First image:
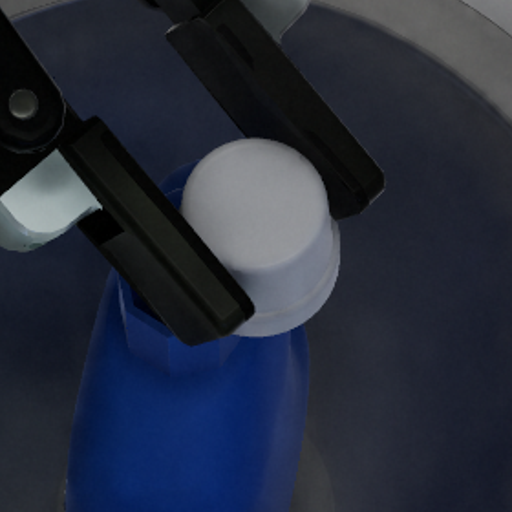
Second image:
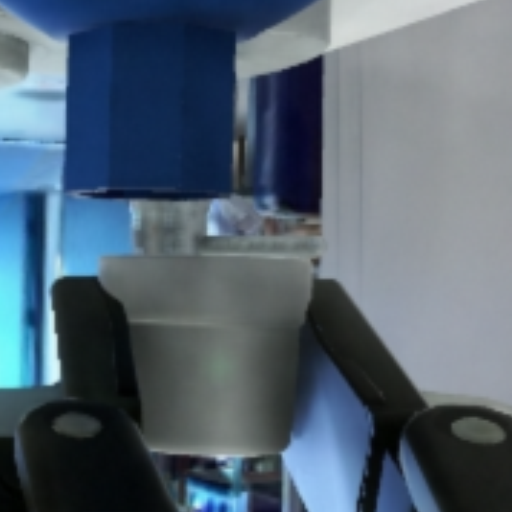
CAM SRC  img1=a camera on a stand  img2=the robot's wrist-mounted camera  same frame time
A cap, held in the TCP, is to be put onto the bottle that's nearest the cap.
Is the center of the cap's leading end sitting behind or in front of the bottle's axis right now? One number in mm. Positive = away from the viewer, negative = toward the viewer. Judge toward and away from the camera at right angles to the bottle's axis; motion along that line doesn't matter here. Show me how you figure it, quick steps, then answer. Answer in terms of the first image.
The first image: leading end at (255,259), bottle at (181,275)
The second image: leading end at (203,257), bottle at (148,196)
Let g be the gap along the axis, d the offset away from the first image's camera, and s the offset to the right in the first image
s ≈ 11.3 mm
In the first image it looks 1.9 mm out along the axis: 0.36 g + 0.93 d - 0.02 s = 1.9
In the second image it looks 7.5 mm out along the axis: 1.0 g - 0.05 d + 0.06 s = 7.5
Solving: g = 6.8 mm, d = -0.3 mm
So: -0.3
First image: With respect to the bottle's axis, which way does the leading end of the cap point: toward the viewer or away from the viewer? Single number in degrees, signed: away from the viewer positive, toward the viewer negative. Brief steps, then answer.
If it were straight, the cap would be seen about 21° from end-on
It's seen about 21° from end-on
Its back end leans 21 - 21 = 0°
So: 0
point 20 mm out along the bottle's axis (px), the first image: (178,226)
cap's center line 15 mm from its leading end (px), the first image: (254,222)
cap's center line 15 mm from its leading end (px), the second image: (200,380)
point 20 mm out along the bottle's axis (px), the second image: (145,367)
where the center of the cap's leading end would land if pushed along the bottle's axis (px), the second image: (204,202)
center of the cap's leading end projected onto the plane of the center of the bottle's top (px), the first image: (255,275)
